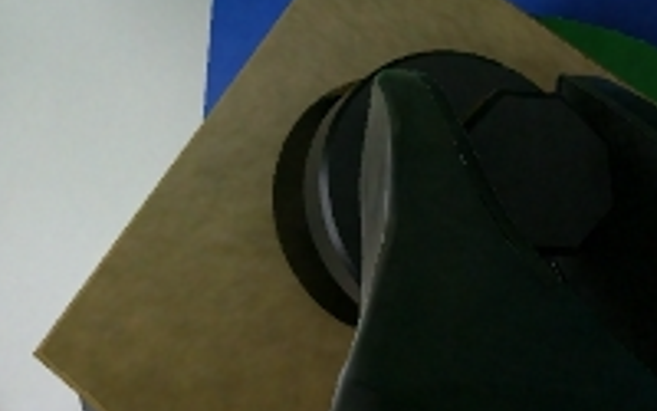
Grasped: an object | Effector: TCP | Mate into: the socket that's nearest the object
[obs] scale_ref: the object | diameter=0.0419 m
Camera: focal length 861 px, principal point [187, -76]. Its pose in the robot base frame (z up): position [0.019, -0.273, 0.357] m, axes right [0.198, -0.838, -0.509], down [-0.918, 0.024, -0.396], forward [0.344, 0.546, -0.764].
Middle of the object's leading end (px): [428, 195]
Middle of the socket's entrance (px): [397, 202]
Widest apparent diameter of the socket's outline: 270 px
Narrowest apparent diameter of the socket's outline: 242 px
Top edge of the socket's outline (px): [373, 76]
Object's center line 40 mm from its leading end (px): [528, 172]
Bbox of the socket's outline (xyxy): [272, 76, 520, 340]
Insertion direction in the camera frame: [-0.06, 0.34, 0.94]
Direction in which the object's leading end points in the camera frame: [-0.04, 0.37, 0.93]
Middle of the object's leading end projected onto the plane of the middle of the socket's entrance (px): [420, 197]
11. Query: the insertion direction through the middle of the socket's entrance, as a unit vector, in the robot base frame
[0.00, 0.57, -0.82]
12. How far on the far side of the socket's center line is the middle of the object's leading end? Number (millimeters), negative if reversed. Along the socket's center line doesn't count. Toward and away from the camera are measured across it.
+4.2
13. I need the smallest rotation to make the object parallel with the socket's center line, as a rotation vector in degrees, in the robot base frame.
[1, -1, -1]
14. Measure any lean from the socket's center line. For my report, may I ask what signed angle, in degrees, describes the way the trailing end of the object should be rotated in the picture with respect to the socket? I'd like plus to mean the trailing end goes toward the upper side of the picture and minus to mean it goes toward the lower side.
-2°
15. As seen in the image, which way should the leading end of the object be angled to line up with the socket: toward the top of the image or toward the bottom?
top
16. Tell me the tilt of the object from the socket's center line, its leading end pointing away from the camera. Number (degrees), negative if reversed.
+1
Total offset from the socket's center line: 4.2 mm
